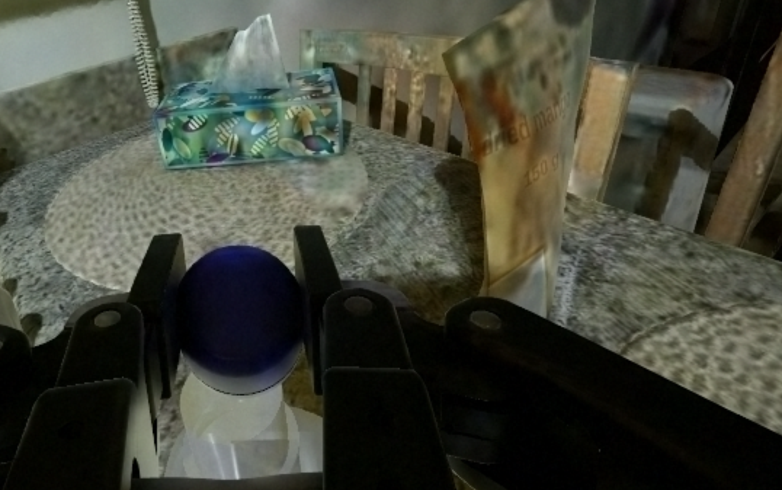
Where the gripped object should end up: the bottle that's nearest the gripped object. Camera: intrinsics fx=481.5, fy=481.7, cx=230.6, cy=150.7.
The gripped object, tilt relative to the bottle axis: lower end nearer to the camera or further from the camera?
further
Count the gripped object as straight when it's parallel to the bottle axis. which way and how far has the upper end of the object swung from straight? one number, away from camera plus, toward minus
-25°
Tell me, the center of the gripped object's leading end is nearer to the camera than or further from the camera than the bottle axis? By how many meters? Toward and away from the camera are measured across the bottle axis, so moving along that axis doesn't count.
further, 0.0062 m
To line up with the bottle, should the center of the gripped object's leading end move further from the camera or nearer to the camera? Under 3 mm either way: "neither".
nearer
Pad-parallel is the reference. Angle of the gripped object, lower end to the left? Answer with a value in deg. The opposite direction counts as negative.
-1
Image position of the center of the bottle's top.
[230, 392]
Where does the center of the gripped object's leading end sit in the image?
[242, 332]
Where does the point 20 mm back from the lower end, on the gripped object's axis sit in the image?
[236, 300]
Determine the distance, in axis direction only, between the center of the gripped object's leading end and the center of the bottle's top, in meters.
0.0130 m
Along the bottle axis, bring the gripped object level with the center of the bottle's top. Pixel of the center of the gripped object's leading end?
[248, 367]
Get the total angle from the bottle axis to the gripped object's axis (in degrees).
25 deg
